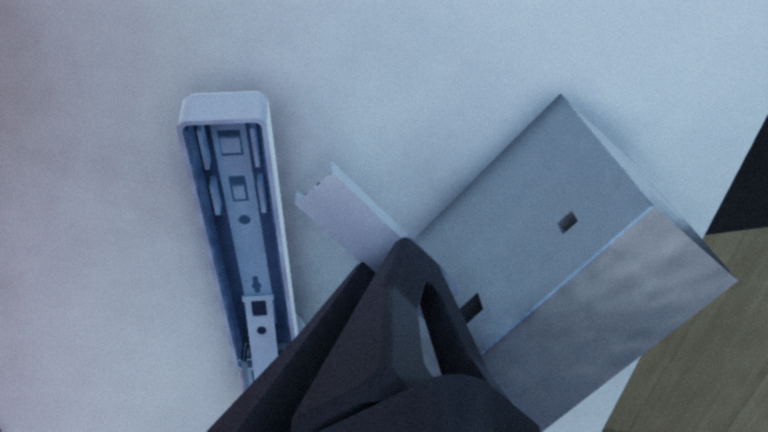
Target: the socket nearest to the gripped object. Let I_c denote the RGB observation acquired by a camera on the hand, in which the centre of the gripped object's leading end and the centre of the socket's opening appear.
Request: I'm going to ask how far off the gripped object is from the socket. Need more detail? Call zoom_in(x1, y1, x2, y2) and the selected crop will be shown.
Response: zoom_in(320, 110, 600, 390)
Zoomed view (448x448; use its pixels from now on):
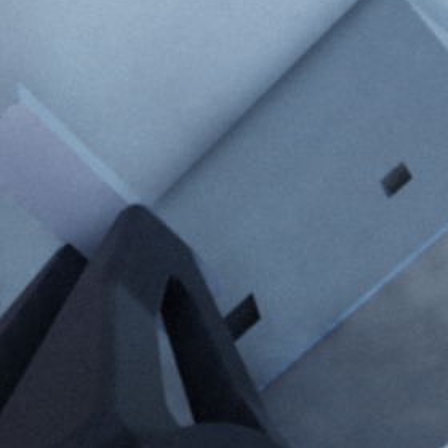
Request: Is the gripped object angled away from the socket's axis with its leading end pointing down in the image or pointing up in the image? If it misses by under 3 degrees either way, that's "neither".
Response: Down
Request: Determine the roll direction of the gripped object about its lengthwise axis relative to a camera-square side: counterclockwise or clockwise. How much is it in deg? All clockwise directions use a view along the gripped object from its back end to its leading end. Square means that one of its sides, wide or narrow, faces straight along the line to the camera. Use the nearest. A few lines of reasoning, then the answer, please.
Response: Across its leading end, its midline runs from (163, 323) to (219, 282)
Square to the camera, that would run from (166, 330) to (215, 276)
So it's rolled about 20° clockwise
Final answer: Clockwise, 20 degrees
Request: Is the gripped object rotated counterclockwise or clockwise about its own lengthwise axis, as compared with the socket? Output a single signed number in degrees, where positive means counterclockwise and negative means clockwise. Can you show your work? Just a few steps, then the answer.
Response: Across its leading end, its midline runs from (163, 323) to (219, 282)
Matched to the socket, that would run from (163, 323) to (219, 283)
So it's rolled about 1° counterclockwise
Final answer: 1
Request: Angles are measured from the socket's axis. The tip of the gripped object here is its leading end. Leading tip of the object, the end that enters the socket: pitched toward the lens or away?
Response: Away
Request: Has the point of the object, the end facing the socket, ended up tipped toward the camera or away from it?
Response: Away from it
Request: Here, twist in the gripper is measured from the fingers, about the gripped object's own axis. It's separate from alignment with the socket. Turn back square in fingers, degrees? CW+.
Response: +12°
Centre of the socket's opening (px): (229, 329)
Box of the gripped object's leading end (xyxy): [160, 272, 222, 335]
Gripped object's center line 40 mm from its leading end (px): (37, 160)
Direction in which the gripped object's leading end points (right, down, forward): [0.65, 0.63, 0.42]
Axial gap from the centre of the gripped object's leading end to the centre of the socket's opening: 9.6 mm
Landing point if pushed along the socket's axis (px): (229, 328)
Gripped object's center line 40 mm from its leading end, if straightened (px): (12, 186)
